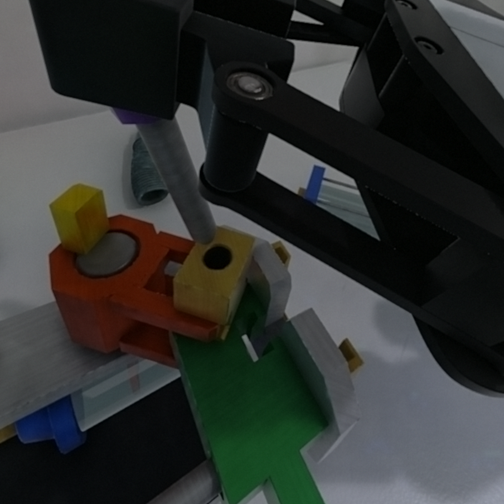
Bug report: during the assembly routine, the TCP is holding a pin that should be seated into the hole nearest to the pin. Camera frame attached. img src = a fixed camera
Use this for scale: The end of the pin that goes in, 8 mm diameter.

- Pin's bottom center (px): (206, 237)
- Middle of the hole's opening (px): (218, 256)
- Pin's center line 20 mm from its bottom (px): (190, 199)
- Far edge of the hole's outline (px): (218, 245)
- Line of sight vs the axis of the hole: 36 degrees
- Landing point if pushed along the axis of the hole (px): (206, 252)
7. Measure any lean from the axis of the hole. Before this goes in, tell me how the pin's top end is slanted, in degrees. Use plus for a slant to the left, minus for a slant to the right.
+13°
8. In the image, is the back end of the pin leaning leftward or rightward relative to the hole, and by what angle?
Leftward, 13°
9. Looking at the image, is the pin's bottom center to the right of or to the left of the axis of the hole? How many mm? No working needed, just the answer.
Left, 3.9 mm
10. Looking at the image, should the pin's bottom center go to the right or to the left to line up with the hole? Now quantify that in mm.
Right, 3.9 mm
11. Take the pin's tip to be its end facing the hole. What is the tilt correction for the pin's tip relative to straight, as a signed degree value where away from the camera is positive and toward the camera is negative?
-7°
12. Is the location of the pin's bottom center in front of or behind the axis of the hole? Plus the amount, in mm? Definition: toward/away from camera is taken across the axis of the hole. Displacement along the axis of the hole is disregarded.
Behind, 1.7 mm
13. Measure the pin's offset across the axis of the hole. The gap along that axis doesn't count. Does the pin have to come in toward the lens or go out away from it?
in
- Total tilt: 15 degrees
